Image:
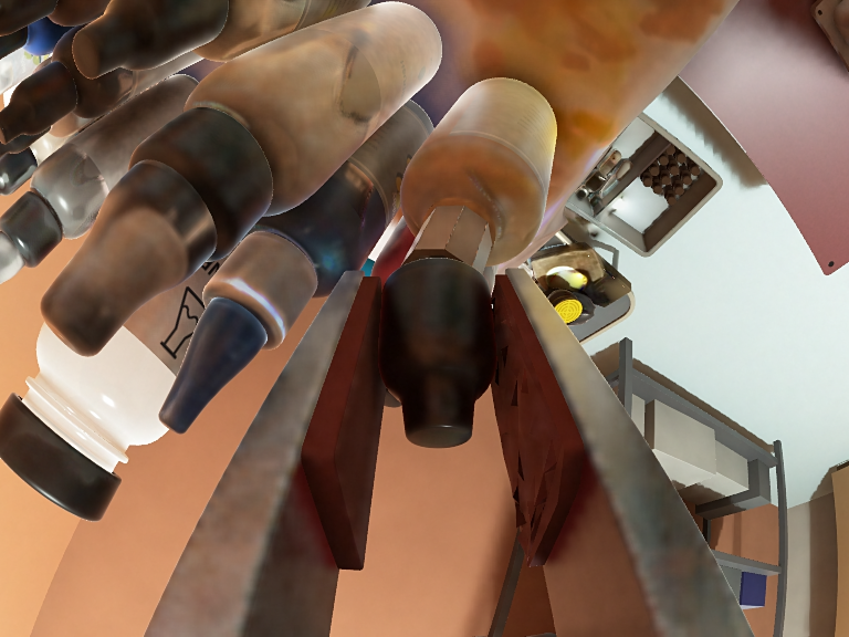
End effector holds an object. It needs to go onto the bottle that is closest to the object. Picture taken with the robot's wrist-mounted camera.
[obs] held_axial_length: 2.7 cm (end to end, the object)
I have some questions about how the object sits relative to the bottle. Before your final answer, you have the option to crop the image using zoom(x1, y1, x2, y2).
zoom(270, 190, 600, 520)
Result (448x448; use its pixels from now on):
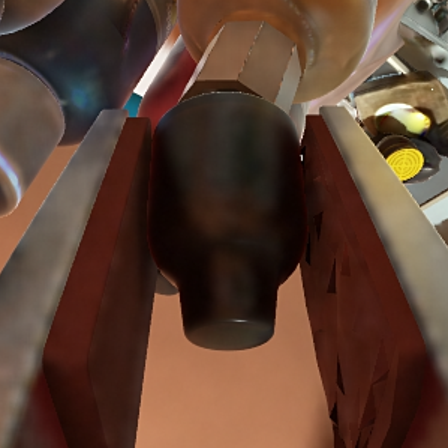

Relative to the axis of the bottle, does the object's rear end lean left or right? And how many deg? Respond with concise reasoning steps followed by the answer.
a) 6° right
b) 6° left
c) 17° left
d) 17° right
Leading end at (225, 142)
20 mm back along its center line: (227, 278)
If it were straight, that would be at (173, 267)
The difference has a component of 53.9 px right
At about 8.93 px/mm, that's 53.9 / 8.93 = 6.0 mm
Its rear end leans asin(6.0 / 20) = 17° that way, so its leading end points left
So: d

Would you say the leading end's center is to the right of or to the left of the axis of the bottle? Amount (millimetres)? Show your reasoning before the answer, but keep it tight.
Leading end at (225, 142), bottle at (228, 120)
Gap along the axis ≈ 3.6 mm
Pushed straight on, it lands at (233, 124)
Its miss has a component of 5.8 px right
Scale that way ≈ 7.32 px/mm
Offset = 5.8 / 7.32 = 0.8 mm
So: 0.8 mm right

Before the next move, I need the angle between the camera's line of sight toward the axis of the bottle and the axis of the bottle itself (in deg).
47
